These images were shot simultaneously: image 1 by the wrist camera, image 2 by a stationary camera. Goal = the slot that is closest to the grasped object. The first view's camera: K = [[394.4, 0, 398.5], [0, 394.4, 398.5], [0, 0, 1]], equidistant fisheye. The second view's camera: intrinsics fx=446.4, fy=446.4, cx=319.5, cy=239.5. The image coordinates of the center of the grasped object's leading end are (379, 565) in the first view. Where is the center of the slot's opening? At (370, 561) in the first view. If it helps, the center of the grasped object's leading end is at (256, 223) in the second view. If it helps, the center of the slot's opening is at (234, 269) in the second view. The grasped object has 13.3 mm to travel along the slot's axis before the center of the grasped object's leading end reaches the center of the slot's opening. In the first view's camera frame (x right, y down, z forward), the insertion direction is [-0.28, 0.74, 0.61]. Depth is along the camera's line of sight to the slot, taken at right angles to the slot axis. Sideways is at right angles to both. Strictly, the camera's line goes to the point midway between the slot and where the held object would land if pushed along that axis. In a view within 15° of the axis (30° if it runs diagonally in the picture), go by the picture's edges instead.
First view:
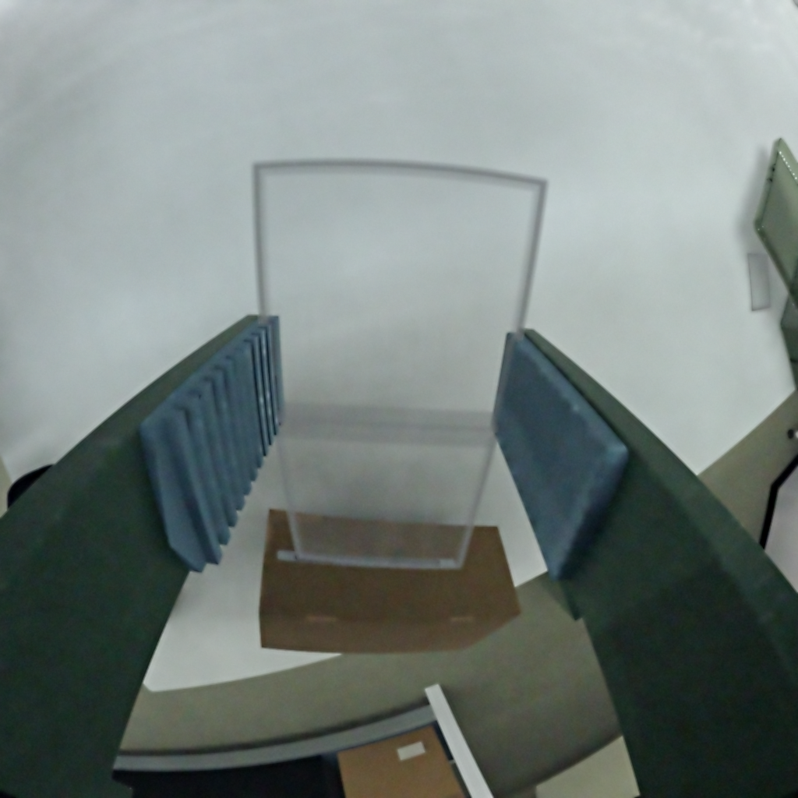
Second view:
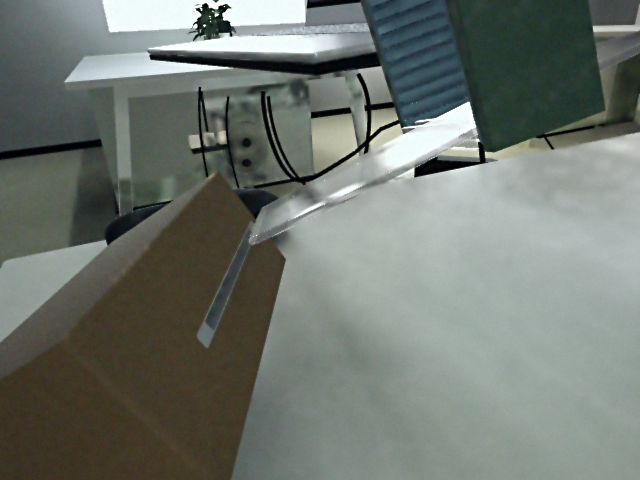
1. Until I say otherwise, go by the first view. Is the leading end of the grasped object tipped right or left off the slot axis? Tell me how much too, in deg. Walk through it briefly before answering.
Leading end at (379, 565)
50 mm back along its center line: (385, 438)
If it were straight, that would be at (435, 463)
The difference has a component of 57.1 px left
At about 4.58 px/mm, that's 57.1 / 4.58 = 12.5 mm
Its rear end leans asin(12.5 / 50) = 14° that way, so its leading end points right
Final answer: Right, 14 degrees
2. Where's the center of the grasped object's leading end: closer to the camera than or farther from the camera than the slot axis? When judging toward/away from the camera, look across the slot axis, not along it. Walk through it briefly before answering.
The first view: leading end at (379, 565), slot at (370, 561)
The second view: leading end at (256, 223), slot at (234, 269)
Let g be the gap along the axis, d the offset away from the first view's camera, and s the offset to the right in the first view
s ≈ 3.0 mm
In the first view it looks 0.3 mm out along the axis: 0.49 g + 0.87 d - 0.02 s = 0.3
In the second view it looks 11.2 mm out along the axis: 0.89 g - 0.09 d - 0.44 s = 11.2
Solving: g = 13.3 mm, d = -7.1 mm
Final answer: Closer
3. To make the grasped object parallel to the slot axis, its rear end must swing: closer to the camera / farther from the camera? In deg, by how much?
Closer, 2 degrees
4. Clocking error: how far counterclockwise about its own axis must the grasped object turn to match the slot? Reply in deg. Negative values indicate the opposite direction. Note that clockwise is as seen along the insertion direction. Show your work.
Across its leading end, its midline runs from (299, 558) to (459, 567)
Matched to the slot, that would run from (297, 567) to (457, 559)
So it's rolled about 8° clockwise
Final answer: +8
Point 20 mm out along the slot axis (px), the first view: (385, 533)
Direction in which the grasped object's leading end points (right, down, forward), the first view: [-0.06, 0.85, 0.53]
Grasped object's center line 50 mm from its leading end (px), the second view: (426, 138)
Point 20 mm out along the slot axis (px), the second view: (293, 234)
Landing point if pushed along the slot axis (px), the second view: (217, 247)
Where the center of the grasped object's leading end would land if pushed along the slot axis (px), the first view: (369, 581)
